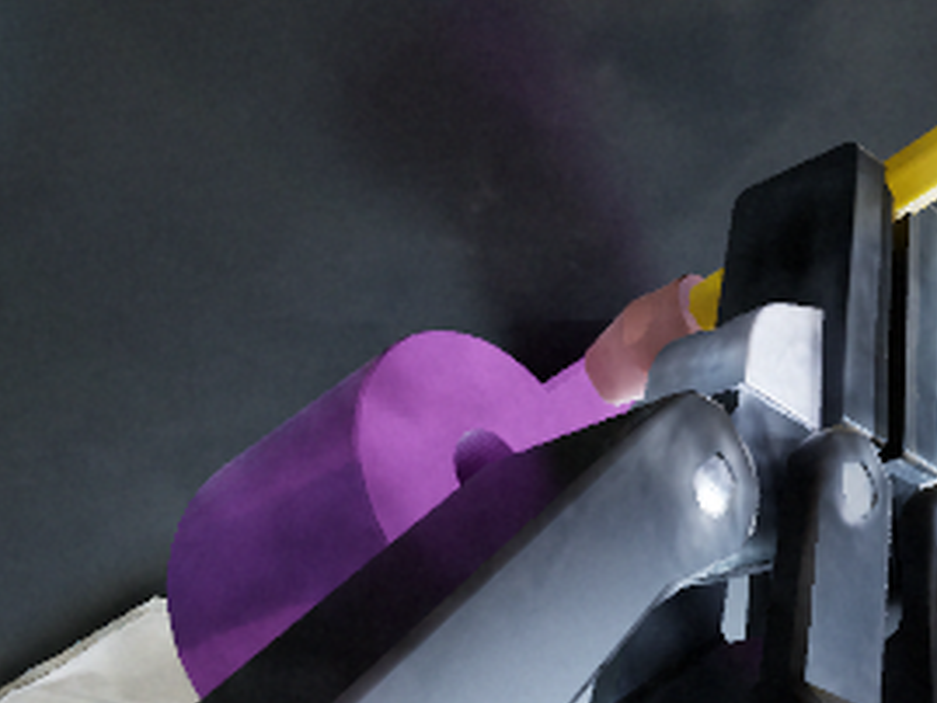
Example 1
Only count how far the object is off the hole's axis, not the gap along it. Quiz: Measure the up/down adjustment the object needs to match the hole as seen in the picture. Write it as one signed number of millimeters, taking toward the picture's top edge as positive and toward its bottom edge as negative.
-2.8 mm
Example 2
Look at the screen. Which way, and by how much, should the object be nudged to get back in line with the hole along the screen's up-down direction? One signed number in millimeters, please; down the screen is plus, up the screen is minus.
+2.8 mm
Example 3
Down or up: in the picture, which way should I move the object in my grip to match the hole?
down
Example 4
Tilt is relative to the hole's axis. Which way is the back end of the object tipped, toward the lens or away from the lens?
Toward the lens
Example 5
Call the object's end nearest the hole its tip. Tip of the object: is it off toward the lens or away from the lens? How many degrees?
Away from the lens, 9.2°
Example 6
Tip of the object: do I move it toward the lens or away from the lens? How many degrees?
Toward the lens, 9.2°
